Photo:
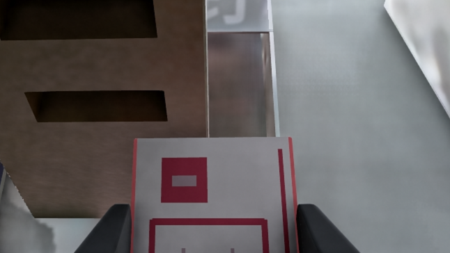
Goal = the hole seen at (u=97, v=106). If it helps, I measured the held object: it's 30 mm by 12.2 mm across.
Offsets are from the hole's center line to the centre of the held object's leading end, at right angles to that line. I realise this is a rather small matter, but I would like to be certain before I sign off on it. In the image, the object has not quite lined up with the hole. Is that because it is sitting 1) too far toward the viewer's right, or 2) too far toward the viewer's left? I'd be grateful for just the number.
1
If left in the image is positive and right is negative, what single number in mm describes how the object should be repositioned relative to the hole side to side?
+24.6 mm
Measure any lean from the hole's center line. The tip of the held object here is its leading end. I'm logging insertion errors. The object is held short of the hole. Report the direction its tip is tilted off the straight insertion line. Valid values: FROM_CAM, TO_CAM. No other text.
TO_CAM
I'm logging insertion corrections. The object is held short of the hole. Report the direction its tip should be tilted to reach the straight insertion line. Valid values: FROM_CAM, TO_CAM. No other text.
FROM_CAM
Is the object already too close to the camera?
Yes
